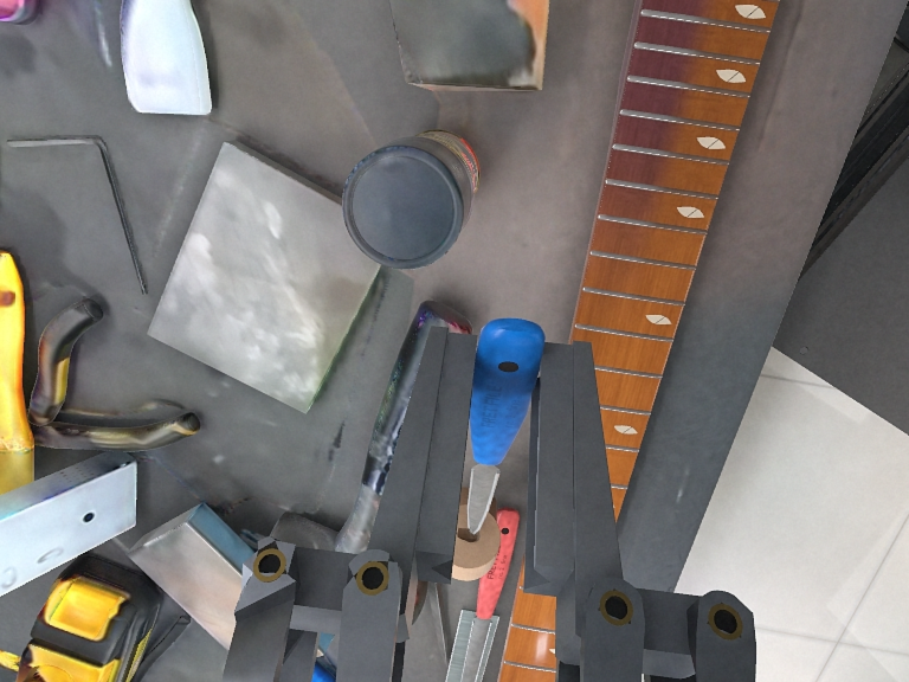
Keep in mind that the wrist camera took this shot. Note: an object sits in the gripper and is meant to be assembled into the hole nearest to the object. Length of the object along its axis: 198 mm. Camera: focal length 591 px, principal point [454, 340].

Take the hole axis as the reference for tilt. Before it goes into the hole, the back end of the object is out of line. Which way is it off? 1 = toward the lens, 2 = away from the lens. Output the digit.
1
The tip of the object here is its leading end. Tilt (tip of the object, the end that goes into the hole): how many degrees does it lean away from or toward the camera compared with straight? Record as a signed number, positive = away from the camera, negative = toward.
5.0°
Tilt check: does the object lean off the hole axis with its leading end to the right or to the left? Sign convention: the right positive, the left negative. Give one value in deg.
0.1
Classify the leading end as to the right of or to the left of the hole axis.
right
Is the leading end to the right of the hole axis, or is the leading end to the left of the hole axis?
right
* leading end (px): [473, 533]
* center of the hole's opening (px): [468, 535]
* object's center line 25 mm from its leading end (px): [475, 520]
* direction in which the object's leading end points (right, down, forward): [-0.02, 0.52, 0.85]
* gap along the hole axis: 4.8 mm
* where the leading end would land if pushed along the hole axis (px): [472, 536]
